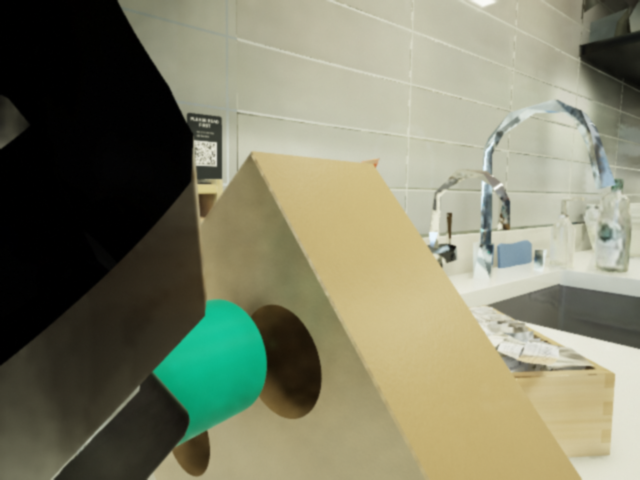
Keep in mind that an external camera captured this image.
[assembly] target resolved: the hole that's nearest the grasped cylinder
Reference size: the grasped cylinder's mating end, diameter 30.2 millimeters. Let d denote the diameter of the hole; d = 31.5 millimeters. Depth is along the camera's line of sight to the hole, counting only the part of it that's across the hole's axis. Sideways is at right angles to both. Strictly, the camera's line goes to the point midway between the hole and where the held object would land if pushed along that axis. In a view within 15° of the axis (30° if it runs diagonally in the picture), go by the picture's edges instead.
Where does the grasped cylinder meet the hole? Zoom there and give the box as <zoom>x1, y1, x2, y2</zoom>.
<zoom>110, 190, 380, 460</zoom>
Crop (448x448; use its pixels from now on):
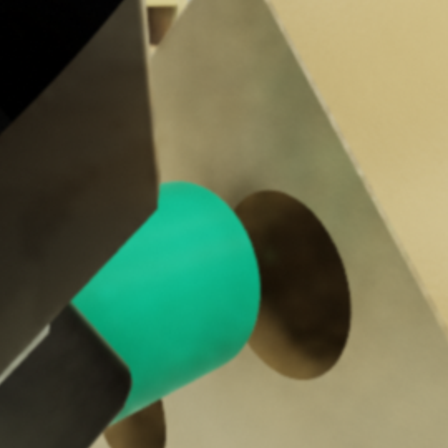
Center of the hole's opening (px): (280, 284)
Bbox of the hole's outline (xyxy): [220, 190, 351, 379]
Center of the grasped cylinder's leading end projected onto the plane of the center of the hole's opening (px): (253, 252)
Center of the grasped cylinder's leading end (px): (187, 274)
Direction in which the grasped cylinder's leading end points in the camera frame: [0.52, -0.03, 0.85]
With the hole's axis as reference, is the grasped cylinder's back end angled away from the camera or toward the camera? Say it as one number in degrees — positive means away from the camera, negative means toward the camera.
-11.1
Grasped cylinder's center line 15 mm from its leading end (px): (110, 302)
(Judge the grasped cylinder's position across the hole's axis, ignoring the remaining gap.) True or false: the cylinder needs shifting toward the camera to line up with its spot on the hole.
True
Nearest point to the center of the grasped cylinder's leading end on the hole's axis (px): (213, 309)
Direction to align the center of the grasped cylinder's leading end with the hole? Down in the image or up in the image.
Down
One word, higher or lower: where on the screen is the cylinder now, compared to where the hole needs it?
higher
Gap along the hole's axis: 13.6 mm
